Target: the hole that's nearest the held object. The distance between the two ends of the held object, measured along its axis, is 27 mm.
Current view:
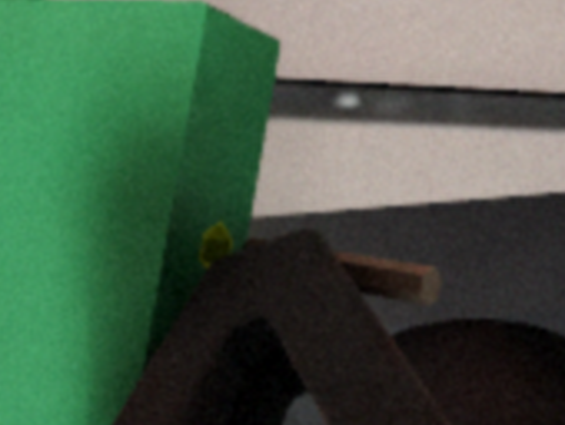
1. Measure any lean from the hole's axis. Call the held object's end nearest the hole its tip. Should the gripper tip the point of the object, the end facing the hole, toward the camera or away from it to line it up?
Toward the camera
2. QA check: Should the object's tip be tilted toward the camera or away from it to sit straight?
The tip should be tilted 7° toward the camera.
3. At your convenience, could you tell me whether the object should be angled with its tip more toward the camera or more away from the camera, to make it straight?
Toward
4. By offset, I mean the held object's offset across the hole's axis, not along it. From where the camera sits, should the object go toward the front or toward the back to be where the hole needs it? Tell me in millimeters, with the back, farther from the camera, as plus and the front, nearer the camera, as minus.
-4.0 mm
